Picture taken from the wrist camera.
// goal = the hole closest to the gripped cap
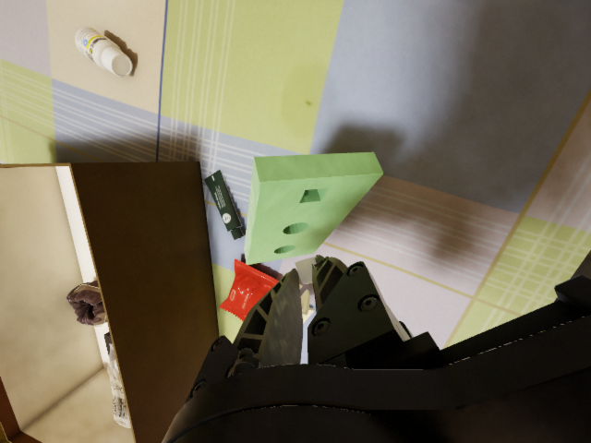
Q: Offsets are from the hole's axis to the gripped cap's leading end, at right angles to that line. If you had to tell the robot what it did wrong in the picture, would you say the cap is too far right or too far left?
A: I'd say it's too far right.
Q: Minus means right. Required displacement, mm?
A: 1.5 mm
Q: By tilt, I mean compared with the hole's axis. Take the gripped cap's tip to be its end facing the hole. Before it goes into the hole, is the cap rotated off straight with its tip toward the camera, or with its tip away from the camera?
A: It's rotated with its tip toward the camera.
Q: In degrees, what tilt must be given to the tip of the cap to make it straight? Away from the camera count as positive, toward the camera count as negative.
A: +7.8°
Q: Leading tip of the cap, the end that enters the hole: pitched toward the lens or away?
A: Toward the lens
